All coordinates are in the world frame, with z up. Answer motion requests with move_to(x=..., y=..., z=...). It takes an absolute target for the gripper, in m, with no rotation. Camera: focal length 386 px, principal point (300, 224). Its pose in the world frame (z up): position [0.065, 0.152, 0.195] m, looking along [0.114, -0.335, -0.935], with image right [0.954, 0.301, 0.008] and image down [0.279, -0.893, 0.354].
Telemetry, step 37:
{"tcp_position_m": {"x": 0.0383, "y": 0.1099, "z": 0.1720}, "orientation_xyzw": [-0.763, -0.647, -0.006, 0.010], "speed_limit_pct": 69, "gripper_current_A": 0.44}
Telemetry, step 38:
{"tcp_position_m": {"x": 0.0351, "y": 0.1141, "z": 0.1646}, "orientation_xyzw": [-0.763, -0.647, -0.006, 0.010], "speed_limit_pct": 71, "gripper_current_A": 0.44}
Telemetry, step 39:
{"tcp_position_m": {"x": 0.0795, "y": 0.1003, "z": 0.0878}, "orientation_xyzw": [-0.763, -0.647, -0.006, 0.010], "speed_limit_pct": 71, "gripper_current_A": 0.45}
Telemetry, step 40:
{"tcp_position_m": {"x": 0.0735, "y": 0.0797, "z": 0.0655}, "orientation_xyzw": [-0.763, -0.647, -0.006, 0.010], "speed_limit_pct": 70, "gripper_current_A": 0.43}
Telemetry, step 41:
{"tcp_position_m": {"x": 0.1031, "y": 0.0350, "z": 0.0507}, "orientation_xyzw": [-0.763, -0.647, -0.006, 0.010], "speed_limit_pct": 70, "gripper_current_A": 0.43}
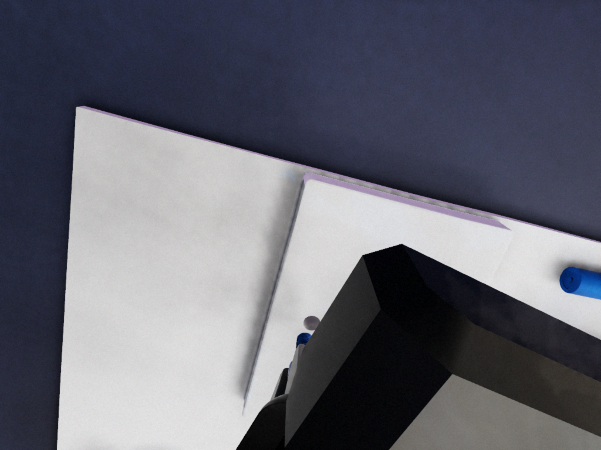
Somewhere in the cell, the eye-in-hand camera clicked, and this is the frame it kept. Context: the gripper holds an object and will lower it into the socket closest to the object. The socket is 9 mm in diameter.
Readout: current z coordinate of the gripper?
0.0507 m

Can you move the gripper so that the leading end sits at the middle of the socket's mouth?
move_to(x=0.1071, y=0.0356, z=0.0368)

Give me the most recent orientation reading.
[-0.763, -0.647, -0.006, 0.010]

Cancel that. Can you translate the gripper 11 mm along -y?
move_to(x=0.1031, y=0.0240, z=0.0507)
